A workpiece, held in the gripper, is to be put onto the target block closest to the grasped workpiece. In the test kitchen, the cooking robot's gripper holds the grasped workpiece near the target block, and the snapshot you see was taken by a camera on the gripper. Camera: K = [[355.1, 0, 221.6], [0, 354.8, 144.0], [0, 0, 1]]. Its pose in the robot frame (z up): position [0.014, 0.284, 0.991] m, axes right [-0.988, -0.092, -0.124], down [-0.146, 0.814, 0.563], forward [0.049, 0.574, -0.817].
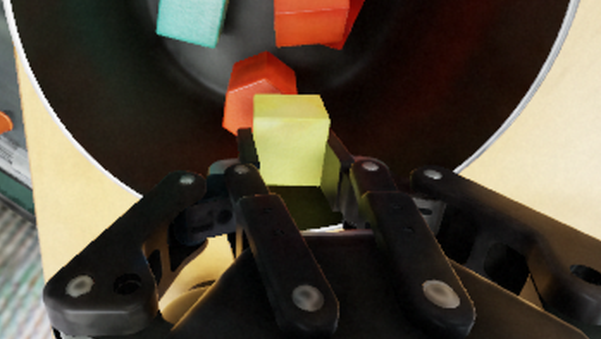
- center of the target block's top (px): [259, 115]
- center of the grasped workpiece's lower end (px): [284, 125]
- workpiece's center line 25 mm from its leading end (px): [288, 150]
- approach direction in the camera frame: [0.12, -0.56, 0.82]
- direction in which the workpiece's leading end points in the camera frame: [0.08, -0.49, 0.87]
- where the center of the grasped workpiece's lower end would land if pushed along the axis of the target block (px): [283, 112]
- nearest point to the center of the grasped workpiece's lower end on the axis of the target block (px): [258, 127]
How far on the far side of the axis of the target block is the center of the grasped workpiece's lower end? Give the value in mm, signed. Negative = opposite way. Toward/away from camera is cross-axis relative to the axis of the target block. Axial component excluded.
-2
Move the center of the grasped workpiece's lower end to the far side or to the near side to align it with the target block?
far side
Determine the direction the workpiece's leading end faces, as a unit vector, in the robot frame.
[0.03, 0.10, -0.99]
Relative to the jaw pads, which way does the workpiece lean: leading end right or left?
right
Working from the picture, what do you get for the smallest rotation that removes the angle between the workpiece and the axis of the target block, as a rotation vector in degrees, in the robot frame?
[-6, 2, 0]
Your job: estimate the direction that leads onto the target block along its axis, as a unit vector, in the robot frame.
[0.00, 0.00, -1.00]
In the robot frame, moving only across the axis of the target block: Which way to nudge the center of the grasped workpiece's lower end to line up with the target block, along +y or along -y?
+y
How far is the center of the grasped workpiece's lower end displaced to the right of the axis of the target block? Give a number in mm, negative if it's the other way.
13
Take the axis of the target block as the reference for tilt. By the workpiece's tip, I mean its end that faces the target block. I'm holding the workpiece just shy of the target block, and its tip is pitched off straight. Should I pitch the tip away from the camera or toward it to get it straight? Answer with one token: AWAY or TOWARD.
TOWARD
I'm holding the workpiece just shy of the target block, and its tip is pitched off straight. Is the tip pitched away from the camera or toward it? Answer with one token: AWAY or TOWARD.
AWAY
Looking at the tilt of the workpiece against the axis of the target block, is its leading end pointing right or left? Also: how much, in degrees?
left, 3°
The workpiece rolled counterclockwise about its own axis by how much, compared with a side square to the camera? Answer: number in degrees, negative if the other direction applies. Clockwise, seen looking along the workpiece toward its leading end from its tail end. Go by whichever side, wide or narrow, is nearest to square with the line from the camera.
-12
